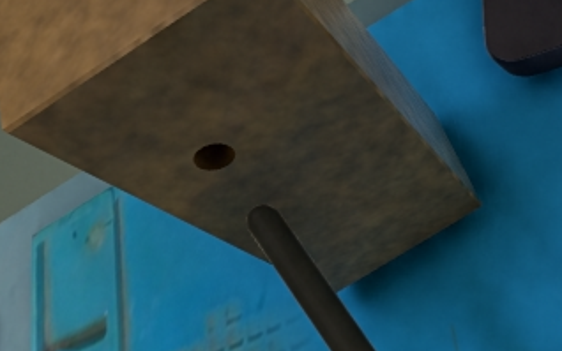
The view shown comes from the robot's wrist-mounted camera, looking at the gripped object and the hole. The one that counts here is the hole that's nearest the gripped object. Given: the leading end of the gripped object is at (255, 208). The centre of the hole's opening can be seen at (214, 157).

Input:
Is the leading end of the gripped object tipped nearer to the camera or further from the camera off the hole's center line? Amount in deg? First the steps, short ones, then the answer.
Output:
If it were straight, the gripped object would be seen about 55° from end-on
It's seen about 64° from end-on
Its tail end leans 64 - 55 = 9° further from the camera, so its leading end points nearer to the camera
Answer: Nearer, 9°
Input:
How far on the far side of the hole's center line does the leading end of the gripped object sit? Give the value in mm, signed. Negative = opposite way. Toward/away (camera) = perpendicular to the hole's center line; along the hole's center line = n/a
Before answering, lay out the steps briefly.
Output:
Leading end at (255, 208), hole at (214, 157)
Gap along the axis ≈ 8.7 mm
Pushed straight in, it lands at (243, 172)
Its miss has a component of 22.2 px further from the camera
Scale that way ≈ 3.49 px/mm
Offset = 22.2 / 3.49 = 6.4 mm
Answer: 6.4
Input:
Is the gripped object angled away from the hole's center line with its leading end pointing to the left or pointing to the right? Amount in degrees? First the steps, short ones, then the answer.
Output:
Leading end at (255, 208)
20 mm back along its center line: (314, 294)
If it were straight, that would be at (287, 299)
The difference has a component of 28.2 px to the right
At about 5.94 px/mm, that's 28.2 / 5.94 = 4.7 mm
Its tail end leans asin(4.7 / 20) = 14° that way, so its leading end points to the left
Answer: Left, 14°
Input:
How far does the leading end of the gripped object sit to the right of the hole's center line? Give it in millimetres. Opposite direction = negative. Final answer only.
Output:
3.9
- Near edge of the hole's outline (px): (209, 144)
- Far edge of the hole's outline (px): (218, 169)
